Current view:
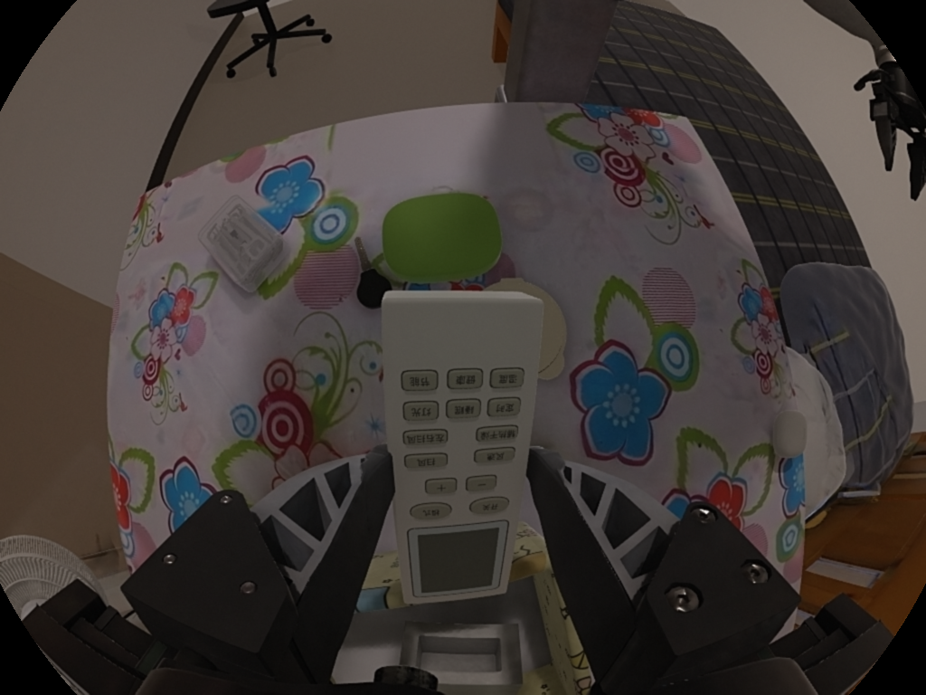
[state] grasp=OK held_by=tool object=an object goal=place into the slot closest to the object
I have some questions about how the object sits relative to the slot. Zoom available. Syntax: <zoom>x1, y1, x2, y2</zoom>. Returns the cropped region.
<zoom>180, 155, 720, 695</zoom>
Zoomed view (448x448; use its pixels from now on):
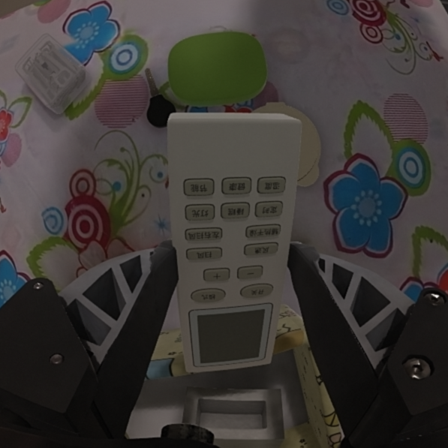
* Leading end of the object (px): (226, 356)
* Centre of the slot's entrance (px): (231, 414)
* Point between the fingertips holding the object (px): (231, 260)
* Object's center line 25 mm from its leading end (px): (227, 326)
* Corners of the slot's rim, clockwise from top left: (198, 398), (265, 400), (267, 429), (195, 426)
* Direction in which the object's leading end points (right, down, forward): [-0.03, 0.96, 0.26]
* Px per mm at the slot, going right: 1.4
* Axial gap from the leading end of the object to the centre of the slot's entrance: 75.2 mm
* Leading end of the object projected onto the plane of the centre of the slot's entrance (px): (226, 405)
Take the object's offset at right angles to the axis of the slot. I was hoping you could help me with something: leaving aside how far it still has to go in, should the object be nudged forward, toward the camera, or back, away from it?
forward
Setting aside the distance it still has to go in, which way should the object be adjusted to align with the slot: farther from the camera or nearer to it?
Nearer
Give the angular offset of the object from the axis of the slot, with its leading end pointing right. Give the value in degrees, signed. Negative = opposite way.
0
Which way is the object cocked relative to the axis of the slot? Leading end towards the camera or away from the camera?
Towards
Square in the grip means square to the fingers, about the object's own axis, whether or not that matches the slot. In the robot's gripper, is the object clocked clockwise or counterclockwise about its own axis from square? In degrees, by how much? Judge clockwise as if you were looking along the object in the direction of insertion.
10° counterclockwise
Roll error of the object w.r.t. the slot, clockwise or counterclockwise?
Counterclockwise
